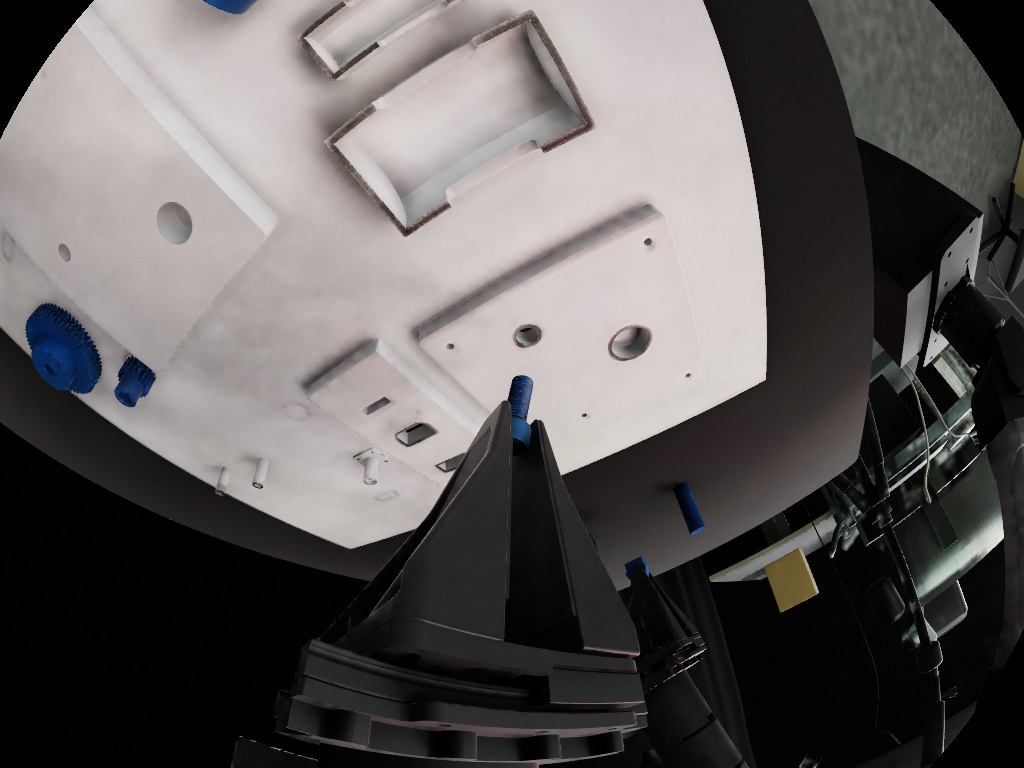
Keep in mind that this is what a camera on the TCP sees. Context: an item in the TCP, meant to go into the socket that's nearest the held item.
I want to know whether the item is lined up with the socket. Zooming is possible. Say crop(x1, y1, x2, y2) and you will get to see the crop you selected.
crop(430, 270, 610, 450)
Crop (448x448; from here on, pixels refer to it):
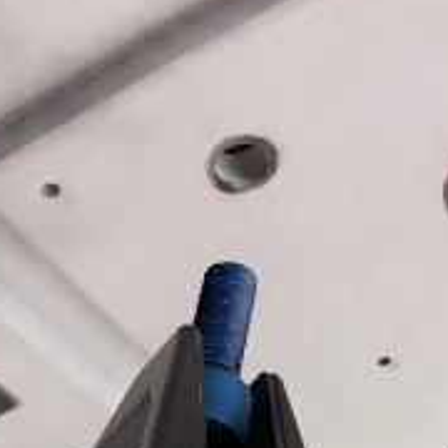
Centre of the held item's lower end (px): [231, 279]
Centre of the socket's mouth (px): [242, 164]
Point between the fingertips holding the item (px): [211, 381]
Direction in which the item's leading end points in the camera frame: [0.18, -0.75, 0.63]
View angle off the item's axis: 50°
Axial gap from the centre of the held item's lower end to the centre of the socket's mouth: 26.4 mm
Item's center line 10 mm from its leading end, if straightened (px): [242, 329]
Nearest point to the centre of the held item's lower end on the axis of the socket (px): [271, 276]
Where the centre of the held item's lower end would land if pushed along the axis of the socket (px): [206, 166]
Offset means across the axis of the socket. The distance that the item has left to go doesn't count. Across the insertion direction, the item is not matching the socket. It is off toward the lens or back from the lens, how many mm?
Toward the lens, 1.5 mm.
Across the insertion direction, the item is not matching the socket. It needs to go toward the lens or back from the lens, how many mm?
Back from the lens, 1.5 mm.
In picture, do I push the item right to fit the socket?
Yes
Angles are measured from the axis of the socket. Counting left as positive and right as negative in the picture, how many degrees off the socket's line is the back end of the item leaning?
19°
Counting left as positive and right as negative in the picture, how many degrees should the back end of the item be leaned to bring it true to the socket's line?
-19°
